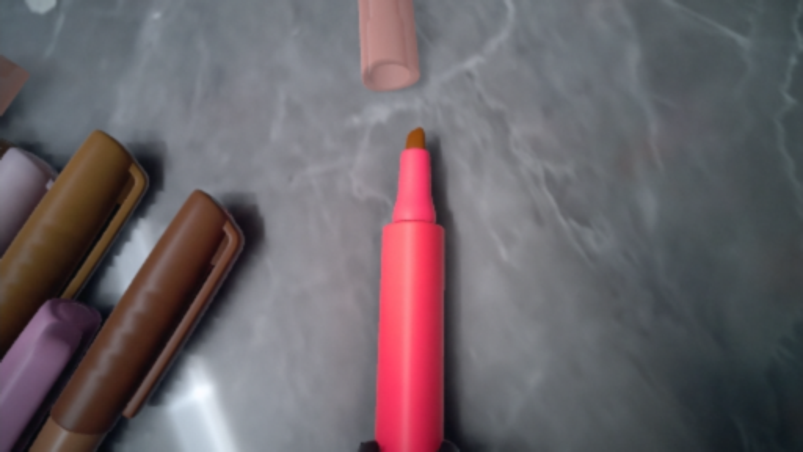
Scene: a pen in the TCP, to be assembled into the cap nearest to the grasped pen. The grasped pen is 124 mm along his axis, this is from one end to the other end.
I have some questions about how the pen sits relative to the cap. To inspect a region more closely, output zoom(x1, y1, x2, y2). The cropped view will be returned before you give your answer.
zoom(310, 40, 540, 270)
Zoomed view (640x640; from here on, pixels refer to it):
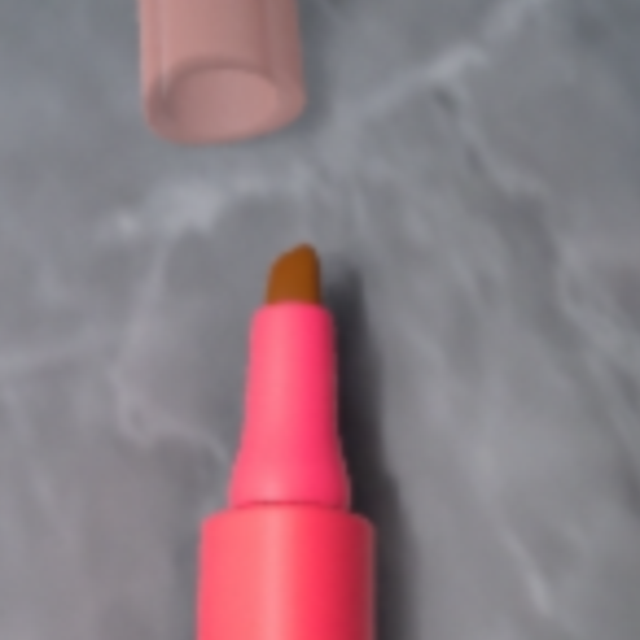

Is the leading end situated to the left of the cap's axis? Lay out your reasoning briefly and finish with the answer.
Leading end at (299, 243), cap at (220, 104)
Gap along the axis ≈ 14.9 mm
Pushed straight in, it lands at (287, 99)
Its miss has a component of 67.4 px to the right
Scale that way ≈ 10.5 px/mm
Offset = 67.4 / 10.5 = 6.4 mm
Final answer: No

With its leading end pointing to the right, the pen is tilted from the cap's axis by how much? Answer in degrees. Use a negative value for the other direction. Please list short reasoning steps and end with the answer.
Leading end at (299, 243)
30 mm back along its center line: (293, 561)
If it were straight, that would be at (326, 559)
The difference has a component of 33.1 px to the left
At about 11.45 px/mm, that's 33.1 / 11.45 = 2.9 mm
Its back end leans asin(2.9 / 30) = 6° that way, so its leading end points to the right
Final answer: +6
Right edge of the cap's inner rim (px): (276, 99)
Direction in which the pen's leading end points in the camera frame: [0.03, -0.98, 0.19]
